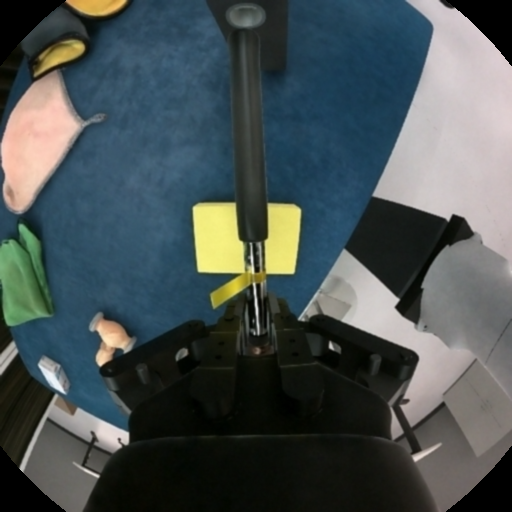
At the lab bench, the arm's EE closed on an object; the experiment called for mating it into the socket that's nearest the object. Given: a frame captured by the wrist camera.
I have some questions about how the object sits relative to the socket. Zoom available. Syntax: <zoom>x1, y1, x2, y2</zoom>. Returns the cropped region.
<zoom>140, 0, 330, 190</zoom>
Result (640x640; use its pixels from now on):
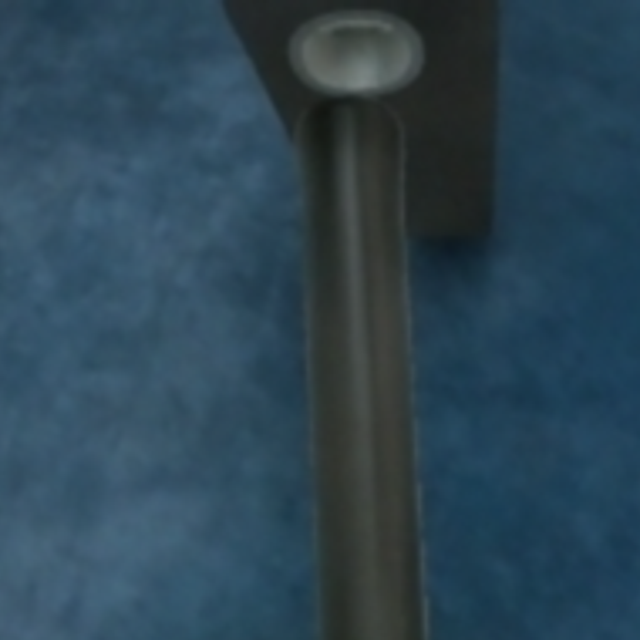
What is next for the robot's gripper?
Swing the object's back end 3 deg away from the camera, pivoting on its leading end. Move the object 1.9 mm right. Then slide it straight in.
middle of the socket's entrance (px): (356, 56)
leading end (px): (349, 126)
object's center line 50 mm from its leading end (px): (359, 346)
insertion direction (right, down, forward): [-0.04, -0.93, -0.37]
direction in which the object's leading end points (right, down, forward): [-0.05, -0.95, -0.31]
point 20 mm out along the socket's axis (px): (359, 127)
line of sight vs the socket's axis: 49 deg
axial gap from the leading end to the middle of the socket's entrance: 19.4 mm
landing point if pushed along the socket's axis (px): (346, 57)
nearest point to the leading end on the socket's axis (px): (359, 125)
